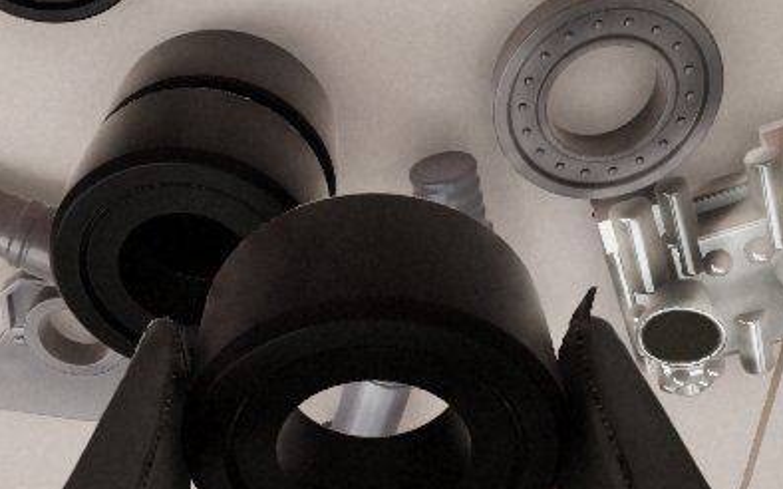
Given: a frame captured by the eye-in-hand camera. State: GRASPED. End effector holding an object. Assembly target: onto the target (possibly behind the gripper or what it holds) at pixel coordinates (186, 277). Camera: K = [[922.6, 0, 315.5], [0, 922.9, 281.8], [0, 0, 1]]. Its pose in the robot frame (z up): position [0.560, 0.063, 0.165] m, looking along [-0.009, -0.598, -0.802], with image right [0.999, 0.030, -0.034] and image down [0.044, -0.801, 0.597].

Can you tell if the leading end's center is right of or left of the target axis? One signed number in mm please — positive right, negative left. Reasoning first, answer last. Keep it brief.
Leading end at (371, 332), target at (186, 277)
Gap along the axis ≈ 22.4 mm
Pushed straight on, it lands at (369, 239)
Its miss has a component of 176.9 px right
Scale that way ≈ 6.38 px/mm
Offset = 176.9 / 6.38 = 27.7 mm
Final answer: 27.7
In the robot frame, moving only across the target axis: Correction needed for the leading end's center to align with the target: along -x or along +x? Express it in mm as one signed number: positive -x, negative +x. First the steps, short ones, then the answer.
Move right ≈ -27.7 mm, along [1.00, -0.09, 0.00]
Move farther from the camera ≈ 11.4 mm, along [-0.09, -1.00, 0.00]
x: -27.7 × 1.0 + 11.4 × -0.09 = -28.7 mm
Final answer: 28.7
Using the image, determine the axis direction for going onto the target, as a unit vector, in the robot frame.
[0.00, 0.00, -1.00]
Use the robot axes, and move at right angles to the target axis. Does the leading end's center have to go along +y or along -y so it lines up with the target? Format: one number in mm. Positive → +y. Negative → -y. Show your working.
Move right ≈ -27.7 mm, along [1.00, -0.09, 0.00]
Move farther from the camera ≈ 11.4 mm, along [-0.09, -1.00, 0.00]
y: -27.7 × -0.09 + 11.4 × -1.0 = -8.9 mm
Final answer: -8.9
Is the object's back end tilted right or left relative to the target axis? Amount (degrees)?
0°
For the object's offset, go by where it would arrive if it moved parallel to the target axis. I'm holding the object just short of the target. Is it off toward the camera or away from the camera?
It's off toward the camera.
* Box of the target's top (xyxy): [52, 155, 322, 379]
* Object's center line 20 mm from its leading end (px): (373, 441)
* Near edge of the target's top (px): (192, 157)
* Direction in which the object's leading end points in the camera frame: [0.04, -0.59, 0.81]
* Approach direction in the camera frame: [0.03, -0.60, 0.80]
